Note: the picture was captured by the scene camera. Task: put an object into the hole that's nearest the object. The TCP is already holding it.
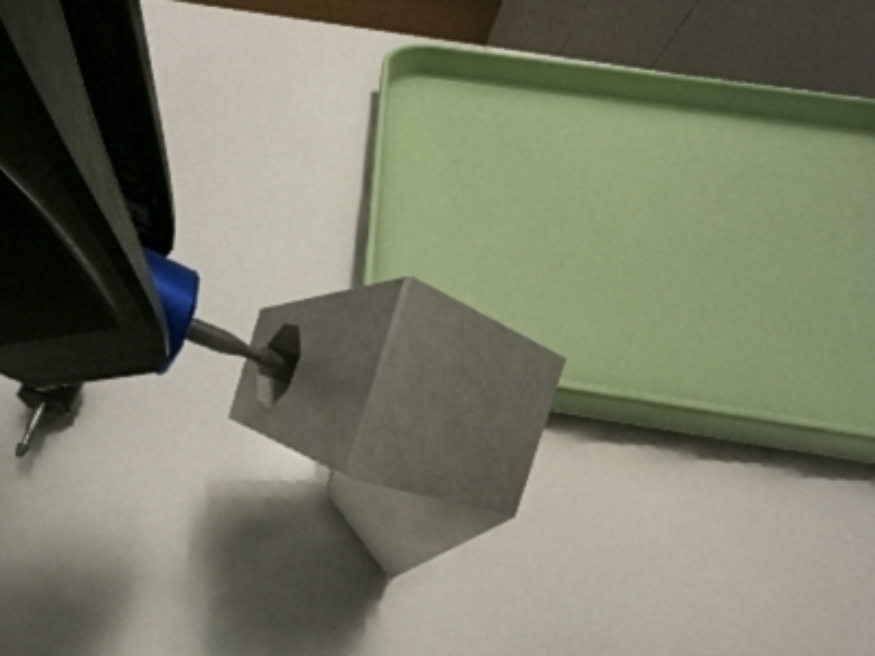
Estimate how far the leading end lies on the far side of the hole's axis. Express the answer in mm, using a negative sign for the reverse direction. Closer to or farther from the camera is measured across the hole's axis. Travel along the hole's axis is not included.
-4
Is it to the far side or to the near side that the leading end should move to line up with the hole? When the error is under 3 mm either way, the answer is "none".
Far side
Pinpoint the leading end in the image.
(282, 365)
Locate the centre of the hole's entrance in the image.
(277, 364)
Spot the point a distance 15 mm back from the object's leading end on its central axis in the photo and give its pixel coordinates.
(206, 335)
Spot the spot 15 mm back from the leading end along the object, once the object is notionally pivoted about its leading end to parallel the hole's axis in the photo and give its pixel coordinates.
(205, 338)
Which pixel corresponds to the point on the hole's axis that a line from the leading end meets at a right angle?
(273, 363)
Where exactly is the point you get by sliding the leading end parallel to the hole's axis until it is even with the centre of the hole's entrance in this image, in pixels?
(286, 366)
